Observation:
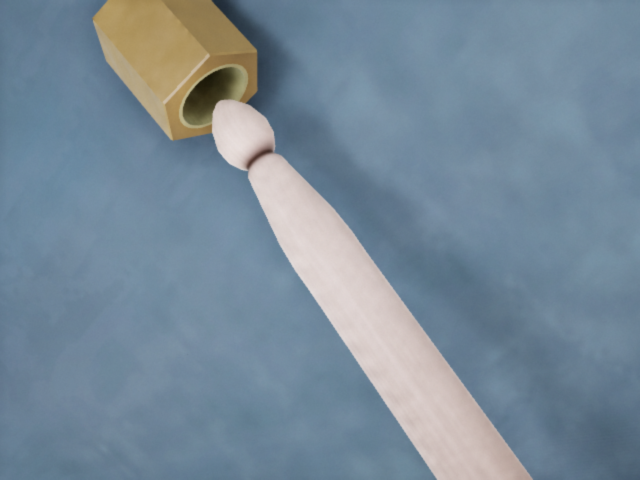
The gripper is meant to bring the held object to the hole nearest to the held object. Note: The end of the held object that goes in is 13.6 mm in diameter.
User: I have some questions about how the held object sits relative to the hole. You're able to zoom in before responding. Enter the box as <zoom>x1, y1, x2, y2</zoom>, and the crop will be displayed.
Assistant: <zoom>140, 10, 400, 270</zoom>
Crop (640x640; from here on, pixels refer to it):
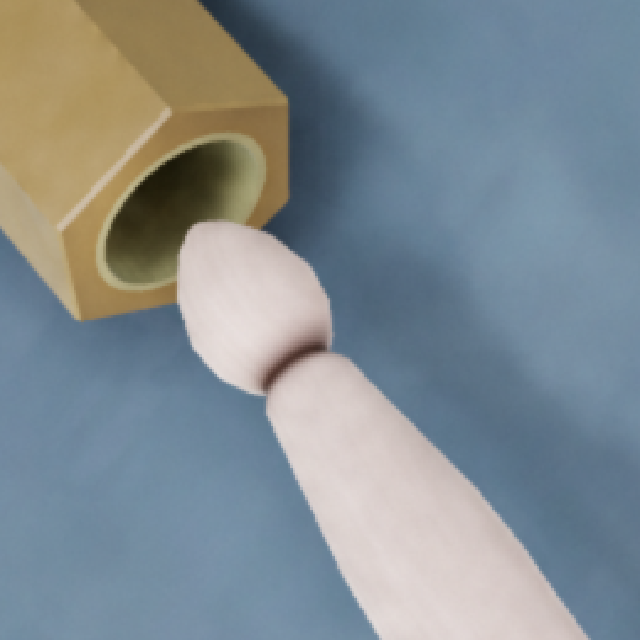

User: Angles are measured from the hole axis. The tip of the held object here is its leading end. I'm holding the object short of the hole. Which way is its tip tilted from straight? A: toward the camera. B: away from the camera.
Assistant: B

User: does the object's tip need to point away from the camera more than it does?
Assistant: no

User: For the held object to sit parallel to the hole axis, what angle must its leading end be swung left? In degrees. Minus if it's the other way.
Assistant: 5

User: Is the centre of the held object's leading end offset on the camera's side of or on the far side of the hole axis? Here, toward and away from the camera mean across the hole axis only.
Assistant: camera's side

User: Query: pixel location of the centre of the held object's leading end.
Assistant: [196, 228]

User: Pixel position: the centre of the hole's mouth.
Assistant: [183, 214]

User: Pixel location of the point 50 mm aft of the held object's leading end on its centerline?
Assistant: [480, 624]

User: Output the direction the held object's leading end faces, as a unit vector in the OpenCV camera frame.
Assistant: [-0.55, -0.77, 0.33]

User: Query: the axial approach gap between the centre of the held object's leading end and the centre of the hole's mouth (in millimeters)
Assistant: 3.1 mm

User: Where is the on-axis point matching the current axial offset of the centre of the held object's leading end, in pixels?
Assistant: [201, 235]

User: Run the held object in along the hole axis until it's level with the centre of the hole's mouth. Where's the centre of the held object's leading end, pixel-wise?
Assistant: [178, 207]

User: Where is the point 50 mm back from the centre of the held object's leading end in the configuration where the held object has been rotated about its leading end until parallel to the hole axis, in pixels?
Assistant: [522, 603]
